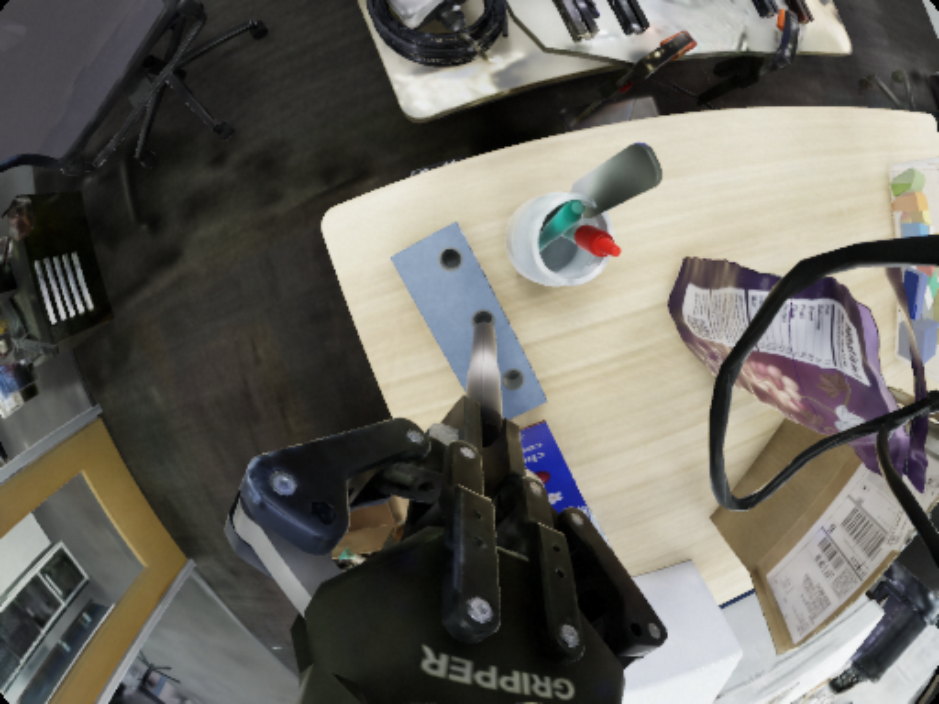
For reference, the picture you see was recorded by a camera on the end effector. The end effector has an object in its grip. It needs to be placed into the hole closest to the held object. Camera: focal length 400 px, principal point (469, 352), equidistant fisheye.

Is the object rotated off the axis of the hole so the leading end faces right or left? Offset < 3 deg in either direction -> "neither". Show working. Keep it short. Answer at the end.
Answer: Leading end at (484, 331)
50 mm back along its center line: (483, 363)
If it were straight, that would be at (486, 353)
The difference has a component of 2.4 px left
At about 1.8 px/mm, that's 2.4 / 1.8 = 1.3 mm
Its tail end leans asin(1.3 / 50) = 1° that way, so its leading end points right
Final answer: neither
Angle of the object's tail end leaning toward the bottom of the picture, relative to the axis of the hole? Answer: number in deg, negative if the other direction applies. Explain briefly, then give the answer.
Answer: Leading end at (484, 331)
50 mm back along its center line: (483, 363)
If it were straight, that would be at (486, 353)
The difference has a component of 9.8 px toward the bottom of the picture
At about 1.71 px/mm, that's 9.8 / 1.71 = 5.7 mm
Its tail end leans asin(5.7 / 50) = 7° that way, so its leading end points toward the top of the picture
Final answer: 7
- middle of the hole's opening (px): (483, 321)
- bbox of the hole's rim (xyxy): [472, 311, 493, 331]
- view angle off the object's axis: 21 deg
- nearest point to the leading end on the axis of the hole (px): (484, 331)
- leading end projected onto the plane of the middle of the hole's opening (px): (482, 321)
